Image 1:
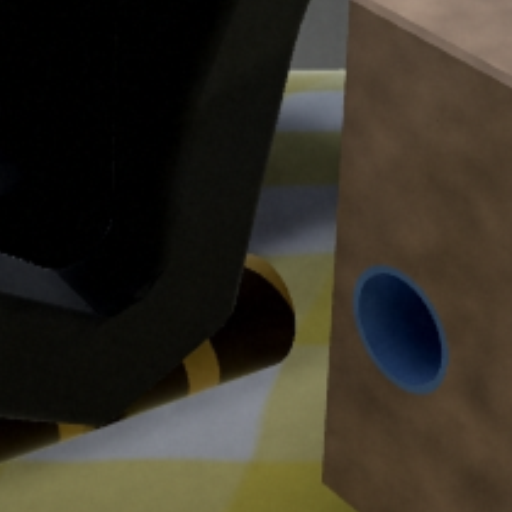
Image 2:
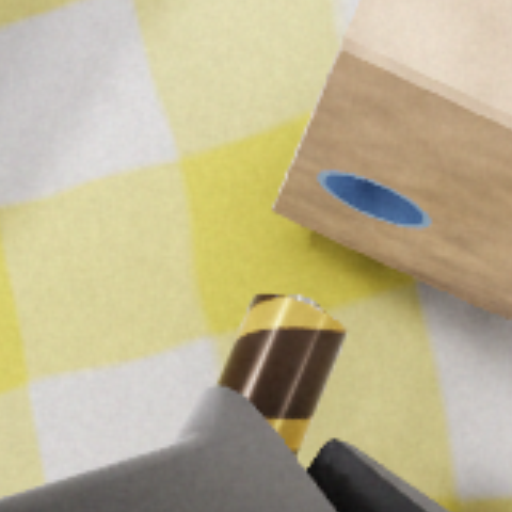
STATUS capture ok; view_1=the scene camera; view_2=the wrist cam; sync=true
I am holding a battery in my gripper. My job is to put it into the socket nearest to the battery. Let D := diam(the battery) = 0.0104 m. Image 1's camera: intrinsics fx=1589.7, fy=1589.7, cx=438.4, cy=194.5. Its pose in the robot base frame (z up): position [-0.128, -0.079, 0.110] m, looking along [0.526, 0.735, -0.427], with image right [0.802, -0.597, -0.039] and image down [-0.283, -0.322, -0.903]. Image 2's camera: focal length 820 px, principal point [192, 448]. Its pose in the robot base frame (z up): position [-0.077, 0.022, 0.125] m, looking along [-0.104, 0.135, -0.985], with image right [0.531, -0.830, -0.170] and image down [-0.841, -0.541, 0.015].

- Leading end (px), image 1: [269, 306]
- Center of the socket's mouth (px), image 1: [399, 330]
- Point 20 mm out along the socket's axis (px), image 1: [236, 413]
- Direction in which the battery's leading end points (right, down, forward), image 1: [0.67, -0.19, 0.72]
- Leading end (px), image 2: [305, 302]
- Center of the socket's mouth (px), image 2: [373, 200]
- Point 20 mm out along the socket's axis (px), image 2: [296, 365]
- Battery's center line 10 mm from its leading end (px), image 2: [268, 392]
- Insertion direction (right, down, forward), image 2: [0.42, -0.91, -0.09]
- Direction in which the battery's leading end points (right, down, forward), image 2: [0.38, -0.92, 0.08]
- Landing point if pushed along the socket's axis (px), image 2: [365, 172]
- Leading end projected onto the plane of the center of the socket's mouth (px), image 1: [385, 251]

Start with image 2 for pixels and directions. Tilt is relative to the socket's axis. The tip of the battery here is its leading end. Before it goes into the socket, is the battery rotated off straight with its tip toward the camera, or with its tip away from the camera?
It's rotated with its tip away from the camera.

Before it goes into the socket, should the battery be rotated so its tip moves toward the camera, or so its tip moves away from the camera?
It should be rotated so its tip moves toward the camera.

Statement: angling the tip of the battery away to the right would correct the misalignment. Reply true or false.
true

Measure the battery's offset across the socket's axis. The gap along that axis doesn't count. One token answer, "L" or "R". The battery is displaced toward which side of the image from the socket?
L

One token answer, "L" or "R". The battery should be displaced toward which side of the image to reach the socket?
R

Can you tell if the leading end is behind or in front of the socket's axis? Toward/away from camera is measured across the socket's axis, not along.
In front

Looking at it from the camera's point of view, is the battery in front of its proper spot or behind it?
front

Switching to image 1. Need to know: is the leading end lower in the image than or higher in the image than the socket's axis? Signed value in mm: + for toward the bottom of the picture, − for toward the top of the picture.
-7.4

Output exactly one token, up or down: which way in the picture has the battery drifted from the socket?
up
